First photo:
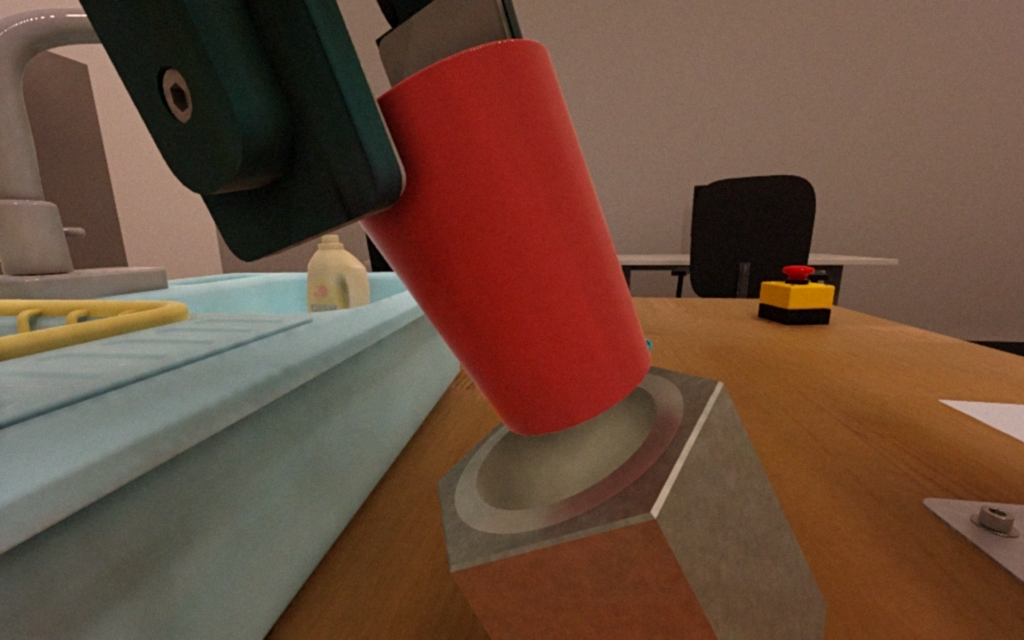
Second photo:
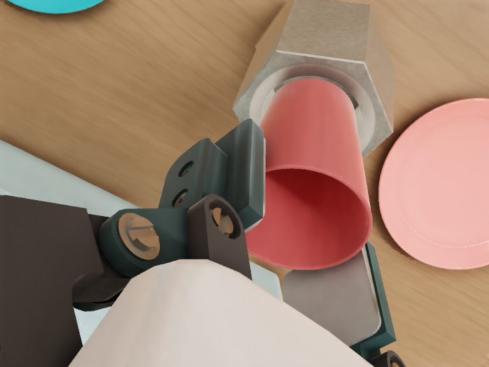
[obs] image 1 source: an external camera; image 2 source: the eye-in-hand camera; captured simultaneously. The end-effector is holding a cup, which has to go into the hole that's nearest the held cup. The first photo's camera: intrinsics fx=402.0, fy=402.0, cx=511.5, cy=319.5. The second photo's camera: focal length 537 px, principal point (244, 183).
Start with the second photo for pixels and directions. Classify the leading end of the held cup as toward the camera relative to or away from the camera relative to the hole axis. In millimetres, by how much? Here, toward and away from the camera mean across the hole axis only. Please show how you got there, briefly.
The second photo: leading end at (310, 116), hole at (310, 120)
The first photo: leading end at (574, 384), hole at (561, 437)
Let g be the gap along the axis, d the offset away from the second photo's camera, and s the offset to the right in the second photo
s ≈ -0.4 mm
In the second photo it looks -1.5 mm out along the axis: 0.56 g + 0.83 d = -1.5
In the first photo it looks 7.4 mm out along the axis: 0.9 g - 0.05 d - 0.42 s = 7.4
Solving: g = 7.6 mm, d = -7.0 mm
Answer: Toward, 7.0 mm
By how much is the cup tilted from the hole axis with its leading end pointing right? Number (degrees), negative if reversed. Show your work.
Leading end at (310, 116)
50 mm back along its center line: (297, 214)
If it were straight, that would be at (289, 212)
The difference has a component of 8.4 px right
At about 3.5 px/mm, that's 8.4 / 3.5 = 2.4 mm
Its tail end leans asin(2.4 / 50) = 3° that way, so its leading end points left
Answer: -3
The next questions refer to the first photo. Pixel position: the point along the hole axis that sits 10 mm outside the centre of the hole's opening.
(538, 393)
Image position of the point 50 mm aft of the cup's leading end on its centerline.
(448, 141)
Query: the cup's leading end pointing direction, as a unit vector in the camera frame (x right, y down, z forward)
[0.46, 0.87, 0.18]
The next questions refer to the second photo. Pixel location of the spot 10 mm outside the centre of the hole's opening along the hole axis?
(307, 136)
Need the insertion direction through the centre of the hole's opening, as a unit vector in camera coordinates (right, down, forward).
[0.21, -0.64, 0.74]
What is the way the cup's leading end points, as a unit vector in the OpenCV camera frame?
[0.16, -0.66, 0.74]
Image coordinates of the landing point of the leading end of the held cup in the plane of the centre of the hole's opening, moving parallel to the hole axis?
(313, 104)
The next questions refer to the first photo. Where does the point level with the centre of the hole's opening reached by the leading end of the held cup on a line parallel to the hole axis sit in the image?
(591, 417)
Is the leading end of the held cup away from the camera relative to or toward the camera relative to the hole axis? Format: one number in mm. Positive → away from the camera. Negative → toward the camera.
1.5
